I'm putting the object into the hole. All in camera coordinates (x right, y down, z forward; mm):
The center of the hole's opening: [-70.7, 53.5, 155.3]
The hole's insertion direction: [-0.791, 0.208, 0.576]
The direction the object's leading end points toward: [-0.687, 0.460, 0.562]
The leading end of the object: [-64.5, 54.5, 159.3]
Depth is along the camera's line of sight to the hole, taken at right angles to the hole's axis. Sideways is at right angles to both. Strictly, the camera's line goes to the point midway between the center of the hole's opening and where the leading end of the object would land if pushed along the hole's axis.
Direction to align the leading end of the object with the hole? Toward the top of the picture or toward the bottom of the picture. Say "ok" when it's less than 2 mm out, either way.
ok
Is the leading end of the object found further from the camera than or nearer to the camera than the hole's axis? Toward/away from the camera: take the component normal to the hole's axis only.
further
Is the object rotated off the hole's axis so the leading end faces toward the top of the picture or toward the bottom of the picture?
down
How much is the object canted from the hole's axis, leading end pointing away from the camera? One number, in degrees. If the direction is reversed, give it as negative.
7
